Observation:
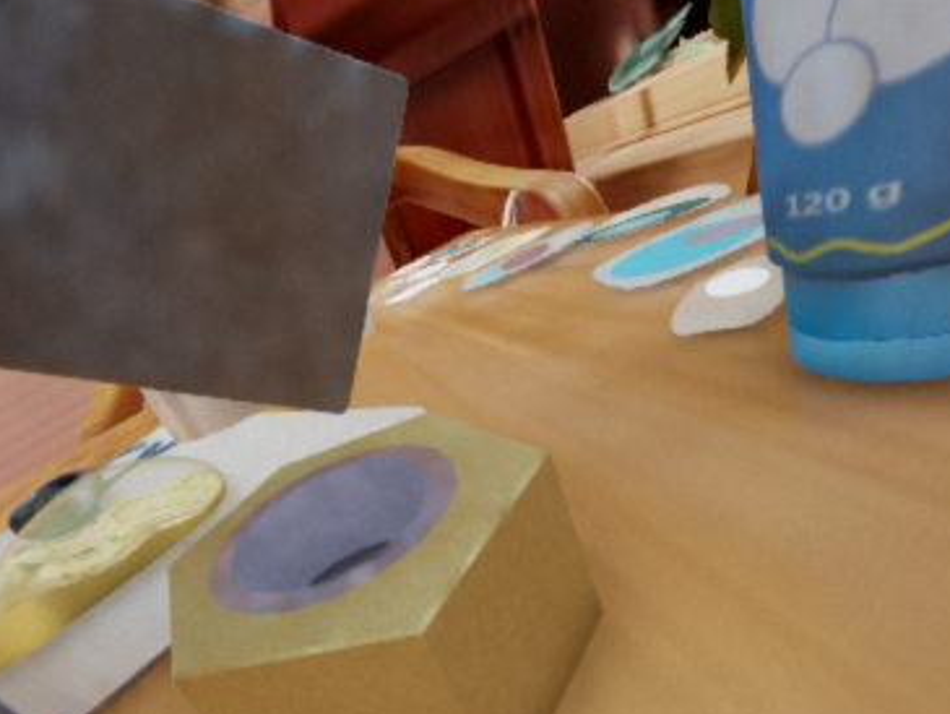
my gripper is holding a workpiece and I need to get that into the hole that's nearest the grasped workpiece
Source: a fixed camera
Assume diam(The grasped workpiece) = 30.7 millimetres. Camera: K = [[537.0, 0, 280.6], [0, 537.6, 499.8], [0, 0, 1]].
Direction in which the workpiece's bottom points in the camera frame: [0.49, 0.80, 0.35]
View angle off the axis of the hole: 64°
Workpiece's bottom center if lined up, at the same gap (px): (253, 389)
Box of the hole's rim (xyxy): [231, 457, 428, 593]
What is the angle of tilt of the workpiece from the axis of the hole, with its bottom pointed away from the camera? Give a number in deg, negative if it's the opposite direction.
-1
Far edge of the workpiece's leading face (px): (262, 367)
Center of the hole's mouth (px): (324, 518)
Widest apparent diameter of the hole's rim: 218 px
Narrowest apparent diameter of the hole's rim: 97 px
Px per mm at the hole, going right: 6.5
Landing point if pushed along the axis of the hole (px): (340, 510)
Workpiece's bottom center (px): (270, 379)
